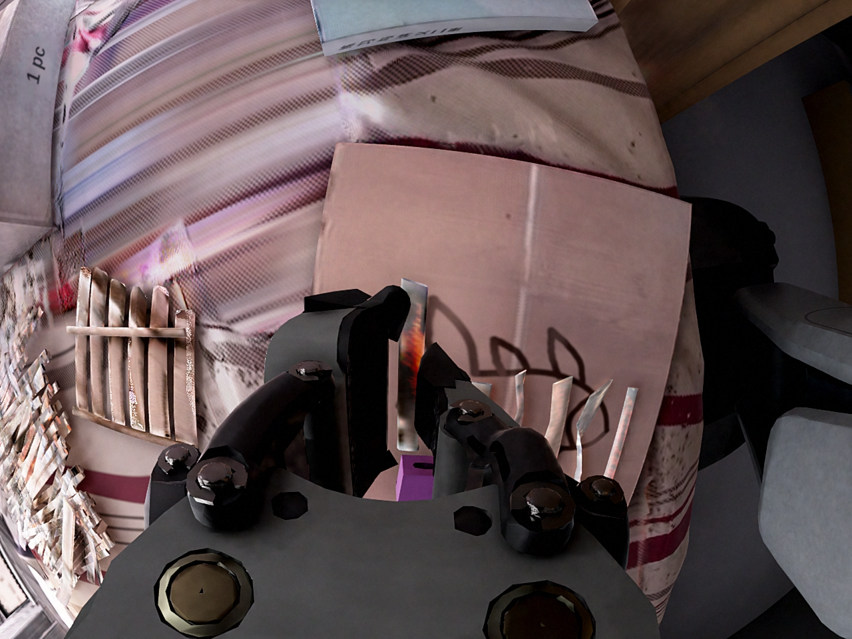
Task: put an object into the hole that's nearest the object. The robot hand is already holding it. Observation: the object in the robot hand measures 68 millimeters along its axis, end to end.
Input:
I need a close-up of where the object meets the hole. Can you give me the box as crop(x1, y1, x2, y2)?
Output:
crop(370, 390, 480, 500)
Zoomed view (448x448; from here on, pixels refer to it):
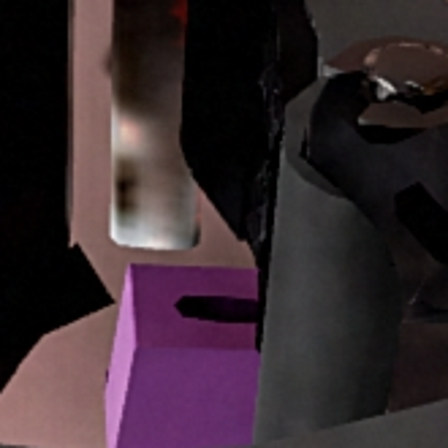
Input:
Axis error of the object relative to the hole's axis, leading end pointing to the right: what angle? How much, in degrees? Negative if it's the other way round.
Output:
6
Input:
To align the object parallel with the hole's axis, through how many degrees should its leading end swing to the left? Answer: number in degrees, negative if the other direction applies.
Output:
6
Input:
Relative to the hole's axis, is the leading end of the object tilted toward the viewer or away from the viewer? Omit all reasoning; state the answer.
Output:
Toward
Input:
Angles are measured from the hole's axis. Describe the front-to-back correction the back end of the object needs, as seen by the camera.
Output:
Leaning toward the camera
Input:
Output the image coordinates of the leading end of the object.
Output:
(155, 243)
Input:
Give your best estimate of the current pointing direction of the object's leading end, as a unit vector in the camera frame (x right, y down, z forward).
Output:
[-0.06, 0.94, 0.34]
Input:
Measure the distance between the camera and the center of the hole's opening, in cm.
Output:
15.6 cm
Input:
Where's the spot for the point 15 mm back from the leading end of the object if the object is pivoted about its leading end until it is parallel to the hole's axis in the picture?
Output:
(176, 131)
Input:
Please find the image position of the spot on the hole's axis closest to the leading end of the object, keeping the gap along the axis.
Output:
(237, 252)
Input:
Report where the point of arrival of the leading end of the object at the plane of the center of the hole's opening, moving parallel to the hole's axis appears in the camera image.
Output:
(144, 300)
